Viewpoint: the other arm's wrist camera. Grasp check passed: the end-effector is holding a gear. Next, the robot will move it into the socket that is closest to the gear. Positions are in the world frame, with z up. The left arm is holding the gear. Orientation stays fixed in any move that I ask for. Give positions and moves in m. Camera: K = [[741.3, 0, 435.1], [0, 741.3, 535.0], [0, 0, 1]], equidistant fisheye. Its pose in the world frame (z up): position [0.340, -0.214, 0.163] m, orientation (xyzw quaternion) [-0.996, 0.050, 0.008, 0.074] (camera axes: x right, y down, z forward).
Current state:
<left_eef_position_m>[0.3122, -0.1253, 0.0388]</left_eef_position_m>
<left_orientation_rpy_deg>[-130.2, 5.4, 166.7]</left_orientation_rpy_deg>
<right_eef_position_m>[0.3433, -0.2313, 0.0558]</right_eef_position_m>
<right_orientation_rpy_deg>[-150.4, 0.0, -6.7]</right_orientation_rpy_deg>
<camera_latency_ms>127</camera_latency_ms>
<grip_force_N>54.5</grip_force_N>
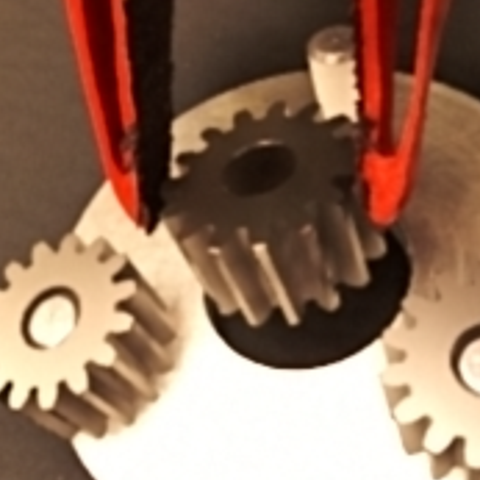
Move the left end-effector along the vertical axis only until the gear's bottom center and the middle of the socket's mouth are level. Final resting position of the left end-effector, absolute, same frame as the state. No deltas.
[0.3122, -0.1253, 0.0246]
